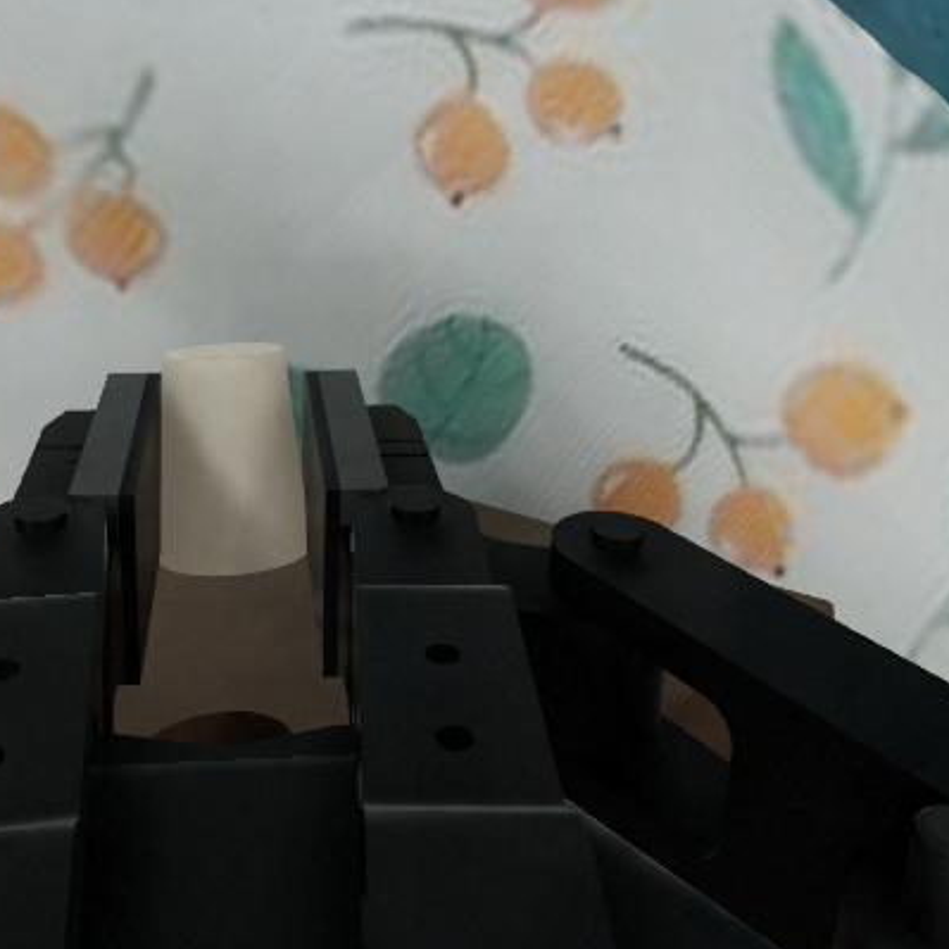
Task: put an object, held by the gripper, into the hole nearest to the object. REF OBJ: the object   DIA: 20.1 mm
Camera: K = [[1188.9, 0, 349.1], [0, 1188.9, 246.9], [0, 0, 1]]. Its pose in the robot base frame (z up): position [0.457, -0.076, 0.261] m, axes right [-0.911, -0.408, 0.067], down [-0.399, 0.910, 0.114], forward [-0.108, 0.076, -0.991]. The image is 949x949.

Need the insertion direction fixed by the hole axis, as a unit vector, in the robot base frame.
[-0.50, 0.86, 0.00]
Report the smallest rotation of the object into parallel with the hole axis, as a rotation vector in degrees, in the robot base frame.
[-4, -3, 3]
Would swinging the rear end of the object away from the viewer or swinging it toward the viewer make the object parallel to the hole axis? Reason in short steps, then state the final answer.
Leading end at [234, 553]
20 mm back along its center line: [225, 401]
If it were straight, that would be at [216, 404]
The difference has a component of 3.0 px away from the viewer
At about 1.83 px/mm, that's 3.0 / 1.83 = 1.6 mm
Its rear end leans asin(1.6 / 20) = 5° that way, so its leading end points toward the viewer
Answer: Toward
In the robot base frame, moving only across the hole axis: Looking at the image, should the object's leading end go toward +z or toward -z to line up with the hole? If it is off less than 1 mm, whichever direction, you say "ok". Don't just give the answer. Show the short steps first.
Move to the right ≈ -6.2 mm, along [-0.86, -0.50, -0.09]
Move away from the viewer ≈ 0.3 mm, along [0.08, 0.05, -1.00]
z: -6.2 × -0.09 + 0.3 × -1.0 = 0.3 mm
Answer: ok
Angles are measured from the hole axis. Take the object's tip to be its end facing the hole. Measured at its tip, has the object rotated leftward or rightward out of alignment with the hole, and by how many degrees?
Leftward, 4°
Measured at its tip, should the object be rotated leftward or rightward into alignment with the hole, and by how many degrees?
Rightward, 4°
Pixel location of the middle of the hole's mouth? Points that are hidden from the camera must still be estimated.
[212, 754]
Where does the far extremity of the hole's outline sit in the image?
[208, 713]
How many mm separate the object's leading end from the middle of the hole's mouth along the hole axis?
27.0 mm
